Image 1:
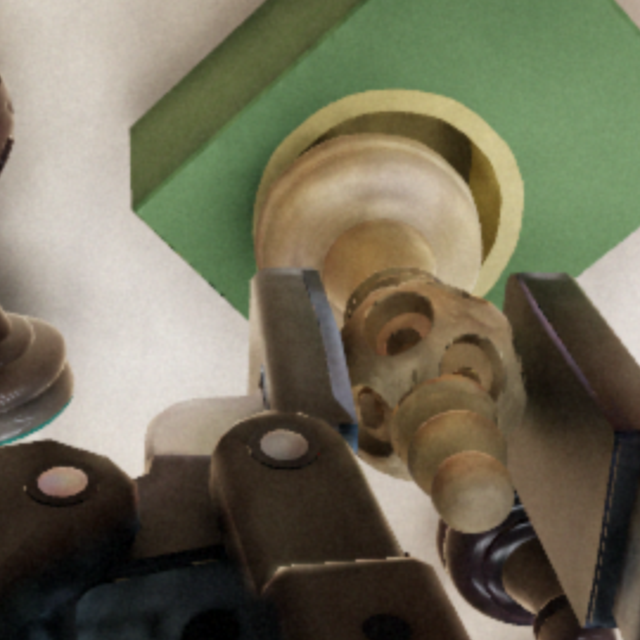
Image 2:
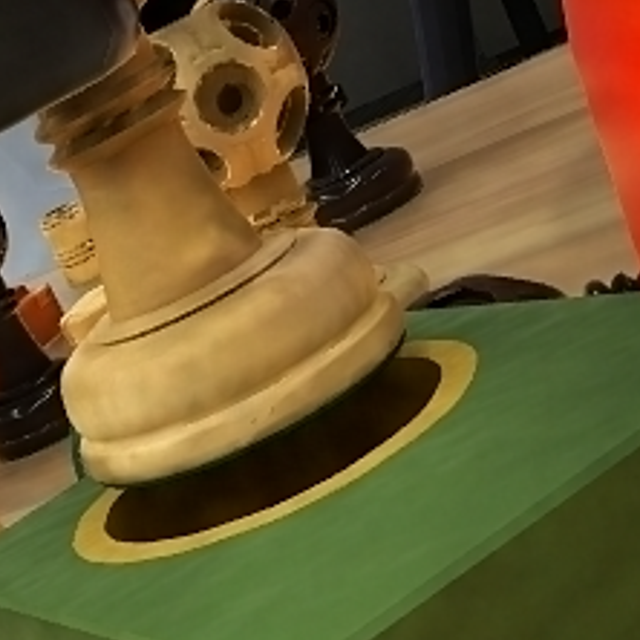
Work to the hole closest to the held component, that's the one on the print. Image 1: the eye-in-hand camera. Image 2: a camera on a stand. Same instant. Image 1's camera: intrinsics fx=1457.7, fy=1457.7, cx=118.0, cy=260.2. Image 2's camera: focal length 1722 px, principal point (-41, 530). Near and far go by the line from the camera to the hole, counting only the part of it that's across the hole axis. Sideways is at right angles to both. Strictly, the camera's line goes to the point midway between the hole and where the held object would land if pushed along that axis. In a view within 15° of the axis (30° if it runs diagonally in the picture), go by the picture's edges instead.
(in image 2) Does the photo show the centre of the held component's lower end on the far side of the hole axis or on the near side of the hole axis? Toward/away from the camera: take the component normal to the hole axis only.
far side

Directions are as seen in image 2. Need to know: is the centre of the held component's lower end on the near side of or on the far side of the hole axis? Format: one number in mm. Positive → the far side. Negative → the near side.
3.8

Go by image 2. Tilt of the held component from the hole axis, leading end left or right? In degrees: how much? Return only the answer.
right, 0.3°

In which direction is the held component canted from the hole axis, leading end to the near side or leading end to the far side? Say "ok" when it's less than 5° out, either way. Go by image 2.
ok
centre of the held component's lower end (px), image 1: (363, 234)
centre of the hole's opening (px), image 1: (387, 217)
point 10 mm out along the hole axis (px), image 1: (401, 246)
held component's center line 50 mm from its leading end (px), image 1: (440, 425)
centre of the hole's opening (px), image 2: (268, 446)
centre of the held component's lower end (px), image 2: (248, 404)
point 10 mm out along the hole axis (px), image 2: (216, 340)
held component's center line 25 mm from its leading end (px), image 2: (115, 137)
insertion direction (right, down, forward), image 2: [0.47, 0.85, 0.24]
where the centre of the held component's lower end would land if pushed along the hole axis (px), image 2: (263, 435)
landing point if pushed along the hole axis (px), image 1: (360, 225)
